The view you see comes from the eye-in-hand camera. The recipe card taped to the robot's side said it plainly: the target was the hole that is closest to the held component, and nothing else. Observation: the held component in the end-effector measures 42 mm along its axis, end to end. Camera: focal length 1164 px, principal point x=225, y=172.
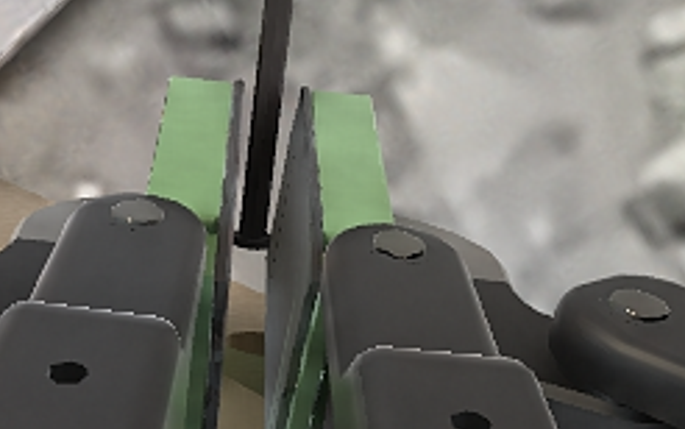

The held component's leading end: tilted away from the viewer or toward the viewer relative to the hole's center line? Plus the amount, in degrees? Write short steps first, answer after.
If it were straight, the held component would be seen about 79° from end-on
It's seen about 74° from end-on
Its back end leans 79 - 74 = 5° toward the viewer, so its leading end points away from the viewer
Answer: Away, 5°
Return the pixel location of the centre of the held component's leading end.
x=251, y=244
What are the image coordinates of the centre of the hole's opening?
x=265, y=344
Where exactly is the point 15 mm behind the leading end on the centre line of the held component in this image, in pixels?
x=264, y=123
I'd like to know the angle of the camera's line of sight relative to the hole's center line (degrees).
74°
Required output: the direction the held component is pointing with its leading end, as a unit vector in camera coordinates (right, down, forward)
[-0.10, 0.97, 0.21]
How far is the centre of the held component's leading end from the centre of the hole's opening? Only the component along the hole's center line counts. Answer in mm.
12.3 mm
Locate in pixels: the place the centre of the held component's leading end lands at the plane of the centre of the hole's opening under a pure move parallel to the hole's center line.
x=240, y=341
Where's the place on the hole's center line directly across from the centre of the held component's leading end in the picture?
x=276, y=246
